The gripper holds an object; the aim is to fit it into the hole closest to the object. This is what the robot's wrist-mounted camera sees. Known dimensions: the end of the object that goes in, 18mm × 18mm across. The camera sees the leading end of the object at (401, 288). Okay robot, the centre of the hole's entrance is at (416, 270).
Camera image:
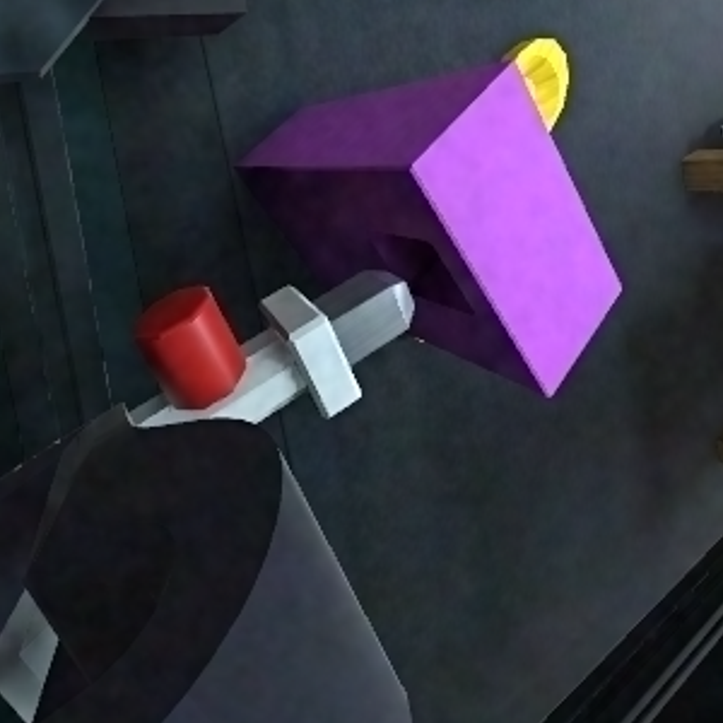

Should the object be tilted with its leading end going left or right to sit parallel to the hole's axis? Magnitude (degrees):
15° left
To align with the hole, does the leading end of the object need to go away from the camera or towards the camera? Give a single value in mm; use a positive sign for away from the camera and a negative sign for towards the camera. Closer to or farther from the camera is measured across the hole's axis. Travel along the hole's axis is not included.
2.7
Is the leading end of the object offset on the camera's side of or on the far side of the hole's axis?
camera's side
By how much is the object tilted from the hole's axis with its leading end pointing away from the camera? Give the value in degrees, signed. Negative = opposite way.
1
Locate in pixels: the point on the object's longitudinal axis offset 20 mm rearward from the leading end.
(316, 341)
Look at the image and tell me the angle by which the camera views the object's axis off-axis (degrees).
70
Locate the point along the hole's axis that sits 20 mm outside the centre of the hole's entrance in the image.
(353, 342)
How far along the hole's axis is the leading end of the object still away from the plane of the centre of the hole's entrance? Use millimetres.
6.2 mm
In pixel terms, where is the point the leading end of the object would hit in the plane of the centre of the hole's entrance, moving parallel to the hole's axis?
(420, 266)
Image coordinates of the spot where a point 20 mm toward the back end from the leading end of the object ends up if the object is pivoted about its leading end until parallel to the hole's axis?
(334, 365)
